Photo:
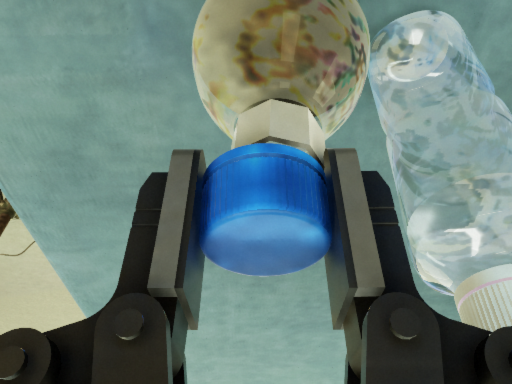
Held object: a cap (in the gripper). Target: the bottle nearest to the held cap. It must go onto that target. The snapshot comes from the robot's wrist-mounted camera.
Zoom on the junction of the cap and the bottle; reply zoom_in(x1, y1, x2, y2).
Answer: zoom_in(130, 100, 320, 290)
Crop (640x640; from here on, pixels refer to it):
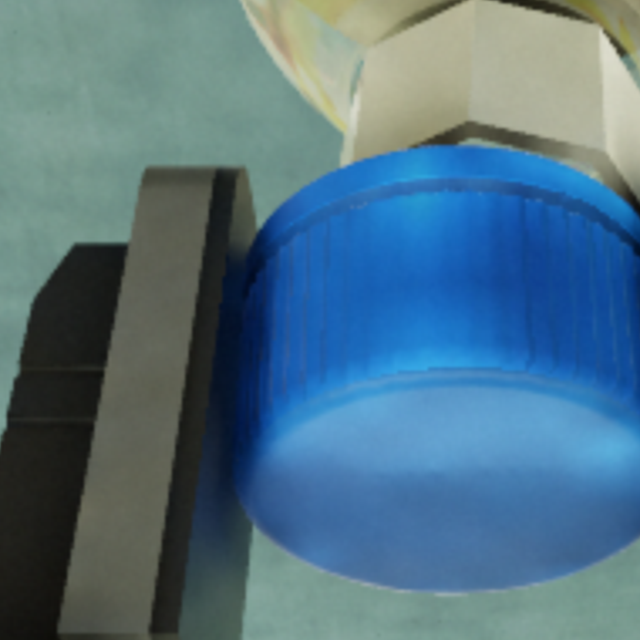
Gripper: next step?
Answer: Swing the cap's rear end 4° to the left and 5° nearer to the camera, pivoting on its leading end. Shift the cap 3 mm to the right and 1 mm nearer to the camera. Then push it straight on.
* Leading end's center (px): [451, 289]
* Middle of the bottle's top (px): [491, 253]
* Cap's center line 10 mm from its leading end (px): [454, 401]
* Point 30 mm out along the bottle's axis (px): [480, 605]
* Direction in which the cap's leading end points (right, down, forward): [-0.01, -0.79, 0.62]
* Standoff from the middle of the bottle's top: 3 mm
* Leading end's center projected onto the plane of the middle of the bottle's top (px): [453, 265]
